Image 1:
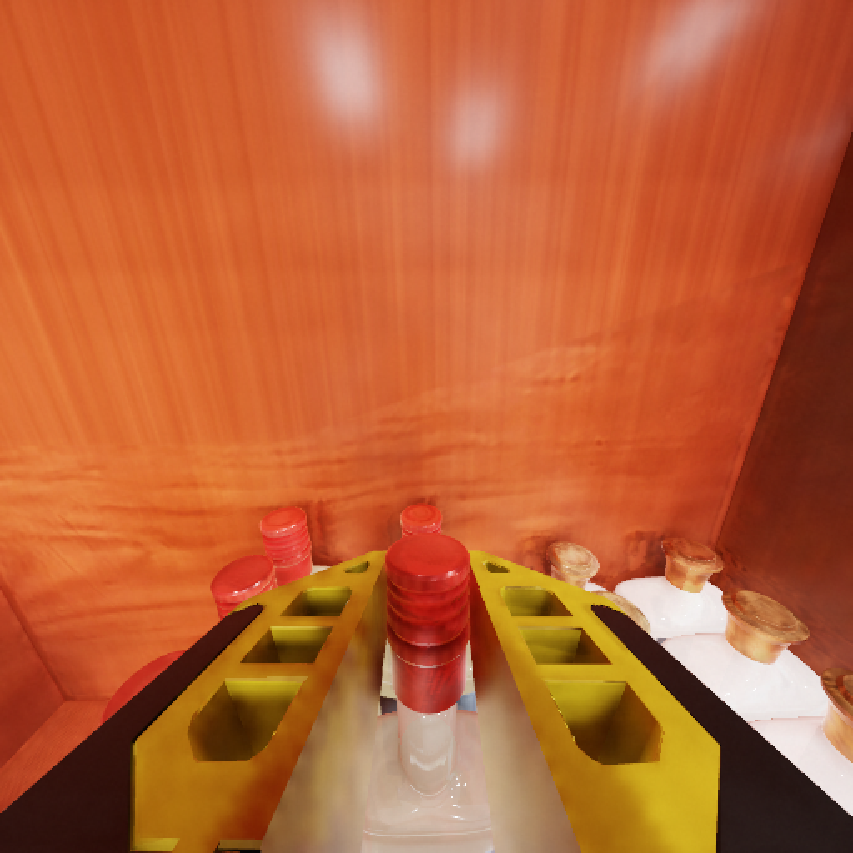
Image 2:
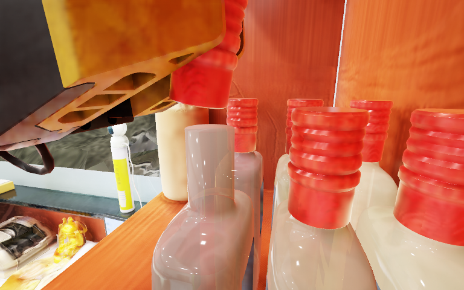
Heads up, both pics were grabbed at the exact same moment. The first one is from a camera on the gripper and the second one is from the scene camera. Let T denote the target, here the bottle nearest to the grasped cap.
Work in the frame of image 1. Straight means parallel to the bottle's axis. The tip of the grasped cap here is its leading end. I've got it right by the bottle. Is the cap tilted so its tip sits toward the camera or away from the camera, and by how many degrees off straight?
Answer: Tip toward the camera, 10.9°
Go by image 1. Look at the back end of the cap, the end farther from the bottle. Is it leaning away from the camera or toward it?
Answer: Away
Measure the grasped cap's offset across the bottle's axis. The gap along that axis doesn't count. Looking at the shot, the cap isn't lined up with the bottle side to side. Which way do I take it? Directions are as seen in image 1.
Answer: Left
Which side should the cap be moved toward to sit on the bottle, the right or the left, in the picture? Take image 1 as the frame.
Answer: left
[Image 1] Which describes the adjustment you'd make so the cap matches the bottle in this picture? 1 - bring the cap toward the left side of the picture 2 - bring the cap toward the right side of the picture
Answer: 1
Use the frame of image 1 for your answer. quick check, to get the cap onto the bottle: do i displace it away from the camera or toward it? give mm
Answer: away from the camera, 4 mm
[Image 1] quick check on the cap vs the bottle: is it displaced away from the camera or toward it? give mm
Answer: toward the camera, 4 mm
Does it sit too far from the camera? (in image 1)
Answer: No.
